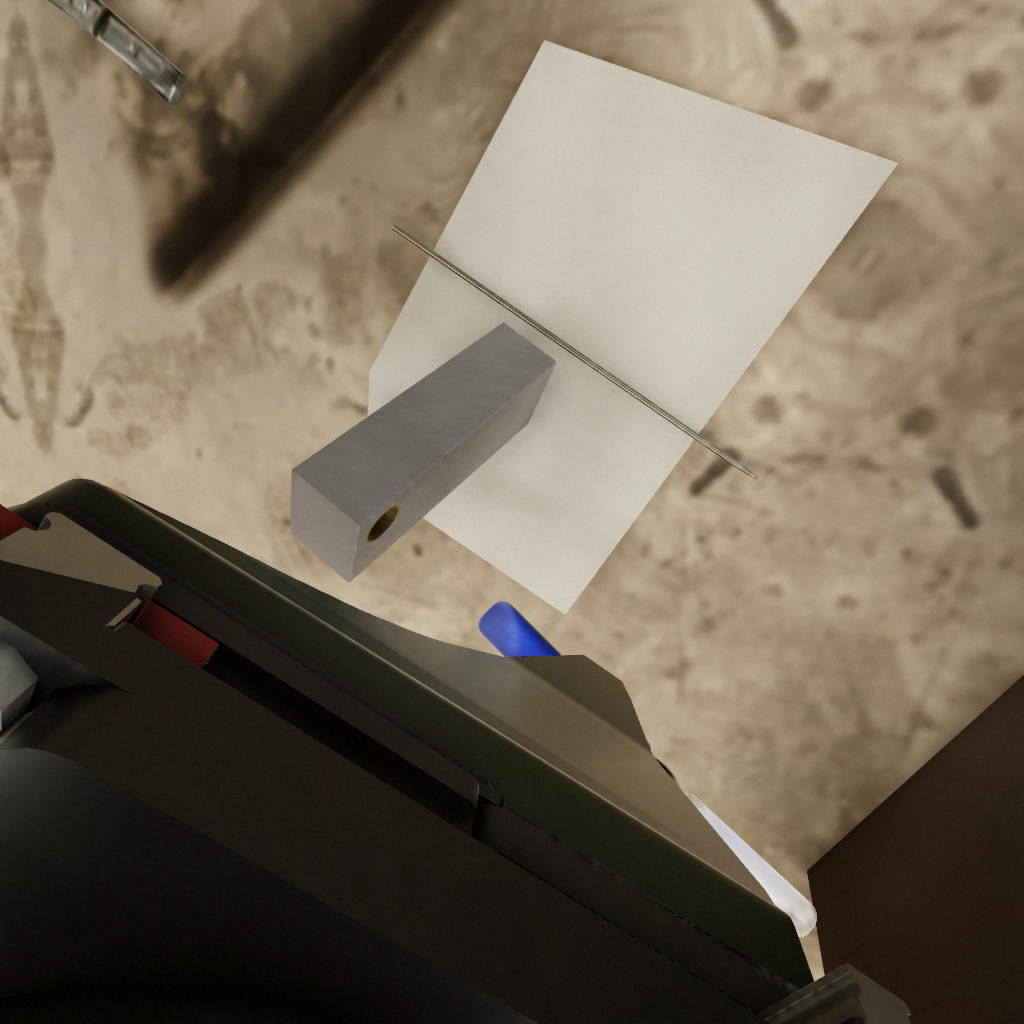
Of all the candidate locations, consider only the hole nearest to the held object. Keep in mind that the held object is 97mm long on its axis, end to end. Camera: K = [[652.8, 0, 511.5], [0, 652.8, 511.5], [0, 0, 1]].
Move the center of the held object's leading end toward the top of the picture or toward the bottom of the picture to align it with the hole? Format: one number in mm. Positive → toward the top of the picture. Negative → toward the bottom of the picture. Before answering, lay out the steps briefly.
Leading end at (487, 610), hole at (383, 524)
Gap along the axis ≈ 34.5 mm
Pushed straight in, it lands at (380, 522)
Its miss has a component of 0.2 px toward the top of the picture
Scale that way ≈ 4.03 px/mm
Offset = 0.2 / 4.03 = 0.0 mm
So: 0.0
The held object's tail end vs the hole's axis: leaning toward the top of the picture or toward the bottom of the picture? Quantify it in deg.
4° down
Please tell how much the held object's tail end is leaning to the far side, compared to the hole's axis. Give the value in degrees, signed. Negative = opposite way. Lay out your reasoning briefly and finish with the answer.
Leading end at (487, 610)
50 mm back along its center line: (644, 761)
If it were straight, that would be at (654, 749)
The difference has a component of 0.0 px to the near side
At about 1.07 px/mm, that's 0.0 / 1.07 = 0.0 mm
Its tail end leans asin(0.0 / 50) = 0° that way
So: 0
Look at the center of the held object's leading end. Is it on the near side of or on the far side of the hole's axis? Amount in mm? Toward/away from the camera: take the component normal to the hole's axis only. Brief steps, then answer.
Leading end at (487, 610), hole at (383, 524)
Gap along the axis ≈ 34.5 mm
Pushed straight in, it lands at (380, 522)
Its miss has a component of 3.1 px to the near side
Scale that way ≈ 1.14 px/mm
Offset = 3.1 / 1.14 = 2.7 mm
So: 2.7 mm to the near side
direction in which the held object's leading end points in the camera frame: [-0.73, -0.67, 0.16]
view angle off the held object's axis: 85°
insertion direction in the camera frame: [-0.77, -0.62, 0.15]
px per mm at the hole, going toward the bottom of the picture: 4.0
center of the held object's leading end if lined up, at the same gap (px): (488, 611)
